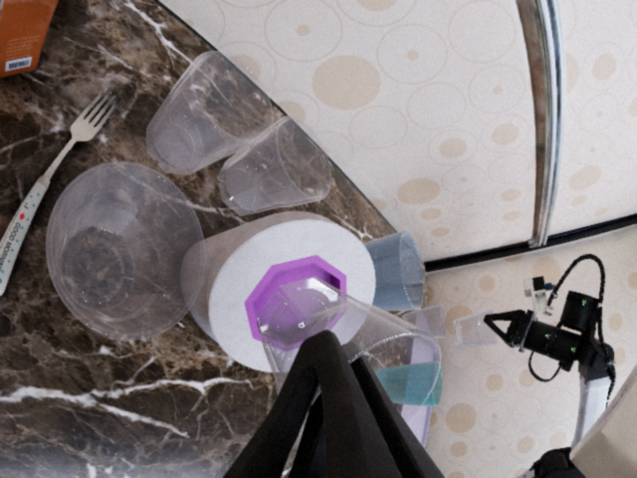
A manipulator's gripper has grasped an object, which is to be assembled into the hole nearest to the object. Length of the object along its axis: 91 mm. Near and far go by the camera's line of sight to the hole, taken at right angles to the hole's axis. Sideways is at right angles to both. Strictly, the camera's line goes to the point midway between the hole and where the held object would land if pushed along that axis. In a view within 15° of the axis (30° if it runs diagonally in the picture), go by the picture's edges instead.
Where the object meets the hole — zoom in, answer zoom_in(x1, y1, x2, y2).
zoom_in(190, 250, 380, 440)
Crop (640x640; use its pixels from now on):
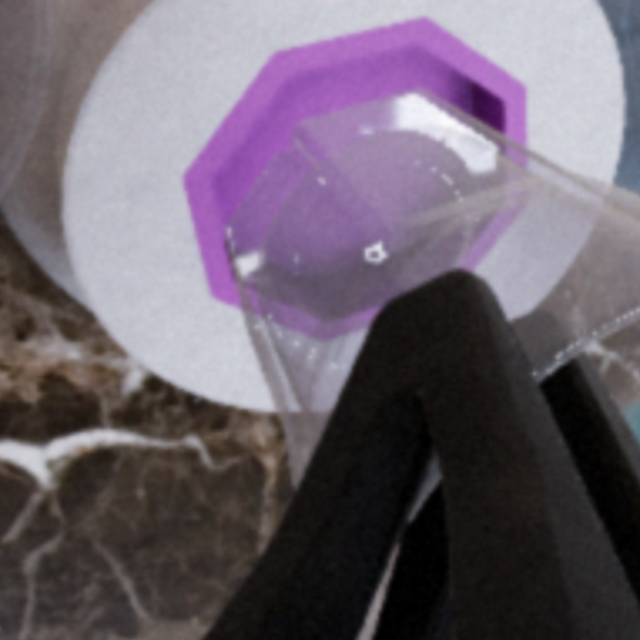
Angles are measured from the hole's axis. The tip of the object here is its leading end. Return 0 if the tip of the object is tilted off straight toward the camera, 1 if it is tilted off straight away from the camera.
1
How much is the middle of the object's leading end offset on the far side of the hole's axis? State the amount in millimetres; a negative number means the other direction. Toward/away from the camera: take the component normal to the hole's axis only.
+0.5
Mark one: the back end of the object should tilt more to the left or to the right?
left
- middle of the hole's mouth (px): [369, 193]
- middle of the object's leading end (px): [375, 234]
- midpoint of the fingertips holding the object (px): [476, 321]
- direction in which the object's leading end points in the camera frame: [-0.44, -0.24, 0.87]
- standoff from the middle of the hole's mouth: 12.4 mm
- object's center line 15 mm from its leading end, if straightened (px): [402, 276]
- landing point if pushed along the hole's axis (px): [355, 203]
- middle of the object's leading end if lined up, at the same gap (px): [390, 223]
